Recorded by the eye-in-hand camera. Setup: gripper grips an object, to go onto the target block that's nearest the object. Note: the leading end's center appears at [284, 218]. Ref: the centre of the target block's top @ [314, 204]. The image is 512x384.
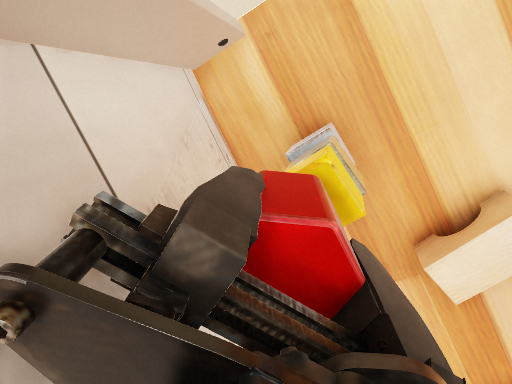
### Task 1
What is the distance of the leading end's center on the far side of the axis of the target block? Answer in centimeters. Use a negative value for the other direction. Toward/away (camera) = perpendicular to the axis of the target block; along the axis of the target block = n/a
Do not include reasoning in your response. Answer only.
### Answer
+0.67
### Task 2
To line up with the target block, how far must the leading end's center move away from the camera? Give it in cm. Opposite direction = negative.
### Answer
-0.67
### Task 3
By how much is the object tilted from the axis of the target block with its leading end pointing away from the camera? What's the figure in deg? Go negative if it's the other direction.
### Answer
0
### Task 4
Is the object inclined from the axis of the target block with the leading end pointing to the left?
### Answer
yes
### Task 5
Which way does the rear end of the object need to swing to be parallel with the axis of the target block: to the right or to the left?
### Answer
left
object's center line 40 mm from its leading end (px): [286, 279]
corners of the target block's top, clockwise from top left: [264, 193], [327, 154], [367, 215], [302, 249]
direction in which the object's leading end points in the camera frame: [0.06, -0.34, 0.94]
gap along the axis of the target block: 0.85 cm
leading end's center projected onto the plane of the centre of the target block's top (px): [287, 211]
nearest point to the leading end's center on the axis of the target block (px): [312, 211]
